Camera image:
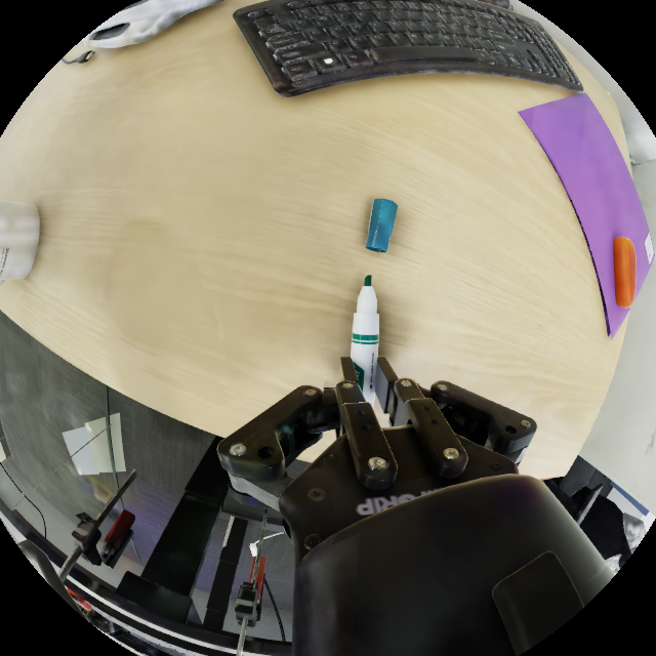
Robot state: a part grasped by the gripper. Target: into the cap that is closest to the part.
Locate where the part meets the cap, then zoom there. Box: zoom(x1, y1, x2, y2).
zoom(310, 220, 420, 330)
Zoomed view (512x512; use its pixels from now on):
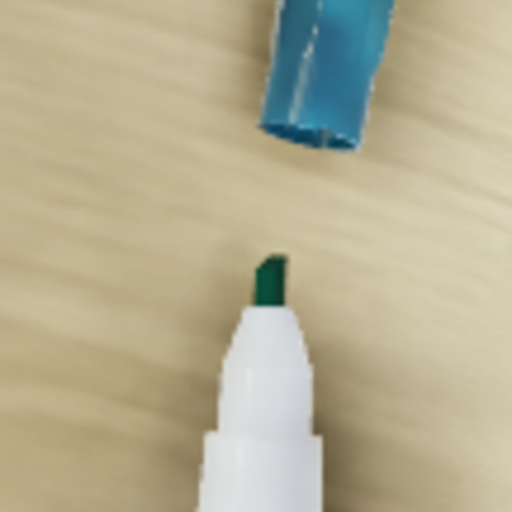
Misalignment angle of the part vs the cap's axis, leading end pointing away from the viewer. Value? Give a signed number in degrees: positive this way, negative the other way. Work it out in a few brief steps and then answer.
If it were straight, the part would be seen about 85° from end-on
It's seen about 85° from end-on
Its tail end leans 85 - 85 = 0°
Answer: 0
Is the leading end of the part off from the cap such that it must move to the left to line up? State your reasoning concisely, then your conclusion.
Leading end at (274, 253), cap at (309, 137)
Gap along the axis ≈ 17.0 mm
Pushed straight in, it lands at (298, 132)
Its miss has a component of 11.9 px to the left
Scale that way ≈ 7.28 px/mm
Offset = 11.9 / 7.28 = 1.6 mm
Answer: No
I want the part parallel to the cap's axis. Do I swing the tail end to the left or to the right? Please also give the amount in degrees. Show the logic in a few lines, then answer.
Leading end at (274, 253)
30 mm back along its center line: (264, 474)
If it were straight, that would be at (228, 469)
The difference has a component of 36.4 px to the right
At about 7.29 px/mm, that's 36.4 / 7.29 = 5.0 mm
Its tail end leans asin(5.0 / 30) = 10° that way, so its leading end points to the left
Answer: 10° left
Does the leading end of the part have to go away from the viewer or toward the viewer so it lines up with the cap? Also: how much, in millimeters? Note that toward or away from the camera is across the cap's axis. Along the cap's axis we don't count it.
Hard to tell from this view: probably between 5.0 mm toward and 10.0 mm away. A closer look or another angle would help.
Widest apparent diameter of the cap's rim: 94 px
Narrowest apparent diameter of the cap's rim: 17 px
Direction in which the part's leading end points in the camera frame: [0.04, -0.99, -0.12]
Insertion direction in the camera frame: [0.20, -0.97, -0.14]
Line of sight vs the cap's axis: 79°
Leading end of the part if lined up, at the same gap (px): (285, 257)
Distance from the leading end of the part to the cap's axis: 2.4 mm
